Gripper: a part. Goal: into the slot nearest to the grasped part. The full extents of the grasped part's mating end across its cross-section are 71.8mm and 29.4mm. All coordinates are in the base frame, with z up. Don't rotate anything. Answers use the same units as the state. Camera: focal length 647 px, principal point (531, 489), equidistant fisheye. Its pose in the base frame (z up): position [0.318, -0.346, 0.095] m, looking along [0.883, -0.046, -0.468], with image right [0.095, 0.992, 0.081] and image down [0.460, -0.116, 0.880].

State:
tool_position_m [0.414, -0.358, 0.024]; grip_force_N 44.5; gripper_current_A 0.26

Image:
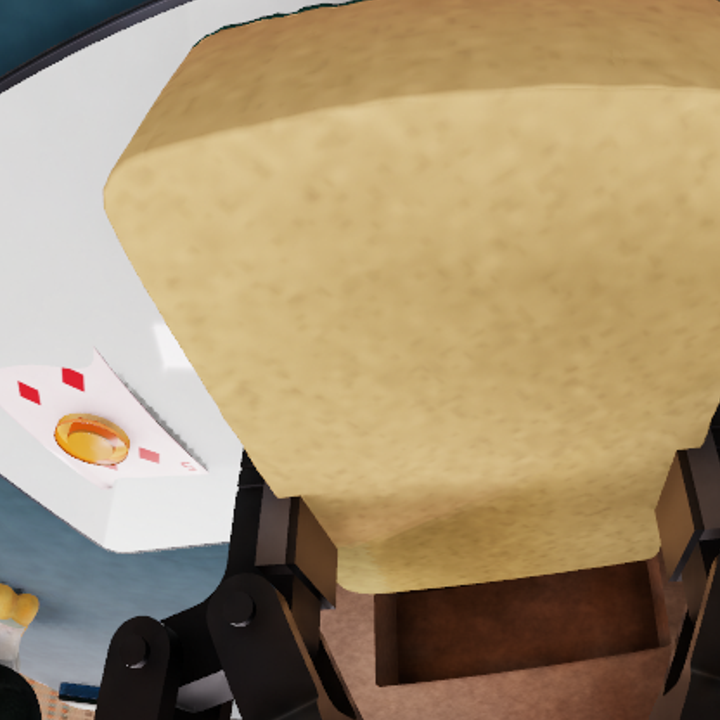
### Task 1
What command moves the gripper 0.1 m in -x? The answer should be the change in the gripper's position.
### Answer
[-0.100, 0.000, 0.000]
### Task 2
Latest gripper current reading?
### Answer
0.26 A
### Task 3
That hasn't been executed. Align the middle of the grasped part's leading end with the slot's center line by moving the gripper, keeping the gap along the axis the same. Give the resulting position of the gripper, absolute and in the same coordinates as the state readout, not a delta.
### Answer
[0.414, -0.357, 0.040]
